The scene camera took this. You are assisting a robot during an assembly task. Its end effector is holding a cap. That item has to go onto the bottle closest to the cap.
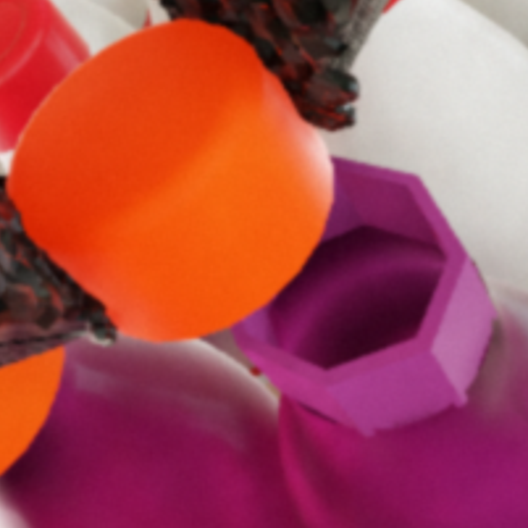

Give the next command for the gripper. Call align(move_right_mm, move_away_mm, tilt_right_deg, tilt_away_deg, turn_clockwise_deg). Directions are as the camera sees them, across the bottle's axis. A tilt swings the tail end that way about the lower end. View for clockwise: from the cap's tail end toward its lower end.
align(7.7, -9.6, 1, -8, 0)
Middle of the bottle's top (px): (328, 259)
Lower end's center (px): (195, 210)
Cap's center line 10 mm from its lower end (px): (145, 151)
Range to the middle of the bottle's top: 8.4 cm
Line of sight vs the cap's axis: 49 degrees
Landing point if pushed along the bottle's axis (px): (219, 239)
